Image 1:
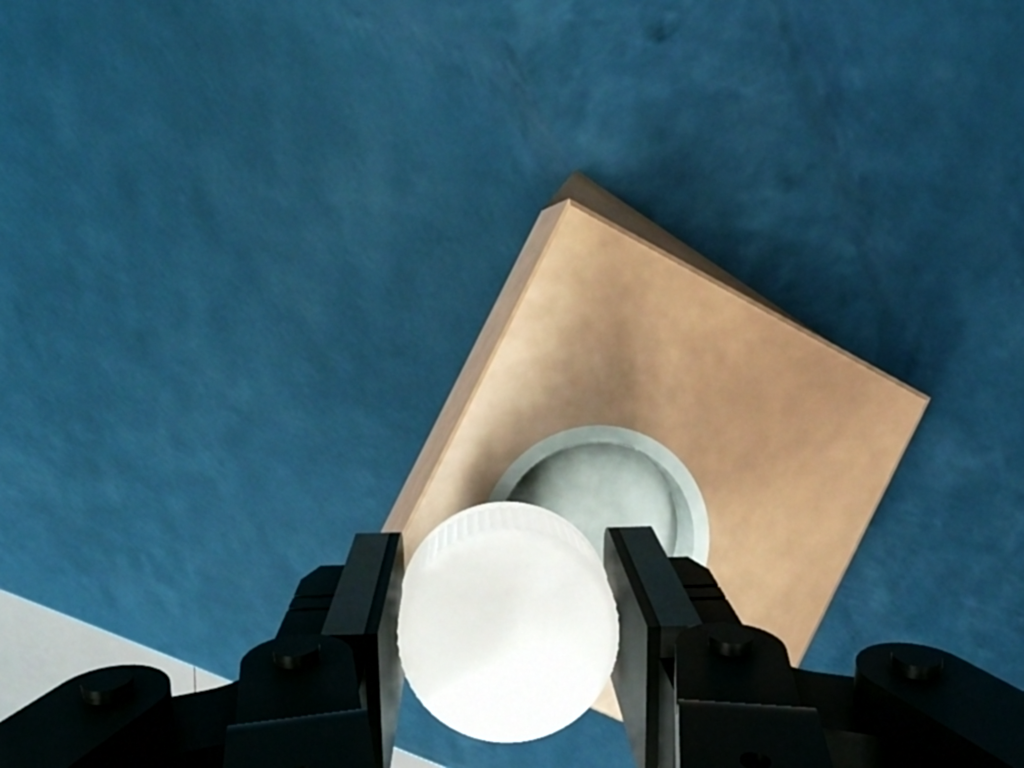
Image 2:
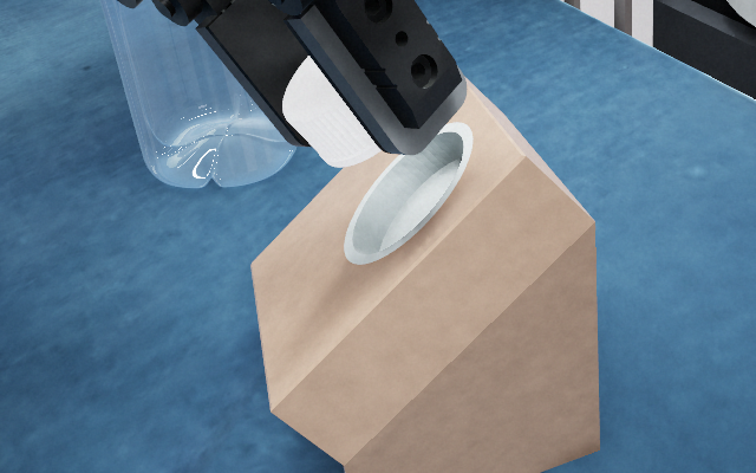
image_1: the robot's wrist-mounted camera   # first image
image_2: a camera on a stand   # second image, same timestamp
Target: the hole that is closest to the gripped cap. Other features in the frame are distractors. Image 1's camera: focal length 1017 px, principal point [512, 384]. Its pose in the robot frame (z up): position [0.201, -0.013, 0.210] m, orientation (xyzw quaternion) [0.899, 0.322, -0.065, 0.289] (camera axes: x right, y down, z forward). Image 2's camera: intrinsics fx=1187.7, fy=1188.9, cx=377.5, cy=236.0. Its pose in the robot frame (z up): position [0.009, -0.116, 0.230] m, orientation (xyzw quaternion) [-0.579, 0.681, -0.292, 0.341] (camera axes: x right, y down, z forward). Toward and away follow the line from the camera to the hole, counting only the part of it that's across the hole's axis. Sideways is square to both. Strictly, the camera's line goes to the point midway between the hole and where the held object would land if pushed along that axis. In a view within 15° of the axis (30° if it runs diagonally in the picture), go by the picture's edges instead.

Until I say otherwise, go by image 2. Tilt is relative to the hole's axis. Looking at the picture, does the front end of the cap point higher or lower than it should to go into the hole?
lower
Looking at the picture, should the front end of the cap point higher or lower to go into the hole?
higher
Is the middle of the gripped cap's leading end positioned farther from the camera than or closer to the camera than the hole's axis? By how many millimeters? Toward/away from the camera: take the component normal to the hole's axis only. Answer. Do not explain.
19 mm closer
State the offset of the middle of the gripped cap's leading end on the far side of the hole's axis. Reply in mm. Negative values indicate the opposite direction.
-19
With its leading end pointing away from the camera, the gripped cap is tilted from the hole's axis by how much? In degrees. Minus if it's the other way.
7
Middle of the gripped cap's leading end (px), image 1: [505, 604]
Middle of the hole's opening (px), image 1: [596, 543]
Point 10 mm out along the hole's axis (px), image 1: [611, 557]
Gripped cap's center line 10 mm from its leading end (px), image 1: [508, 626]
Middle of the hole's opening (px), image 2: [406, 192]
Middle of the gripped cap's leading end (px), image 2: [379, 110]
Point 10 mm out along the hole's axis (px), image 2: [377, 166]
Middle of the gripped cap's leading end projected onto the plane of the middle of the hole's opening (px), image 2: [457, 181]
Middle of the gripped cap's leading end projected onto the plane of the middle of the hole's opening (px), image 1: [480, 564]
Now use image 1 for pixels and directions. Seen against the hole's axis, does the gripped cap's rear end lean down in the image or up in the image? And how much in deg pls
1° down
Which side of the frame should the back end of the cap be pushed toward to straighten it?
Right
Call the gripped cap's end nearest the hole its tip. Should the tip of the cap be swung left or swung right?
It should be swung left.
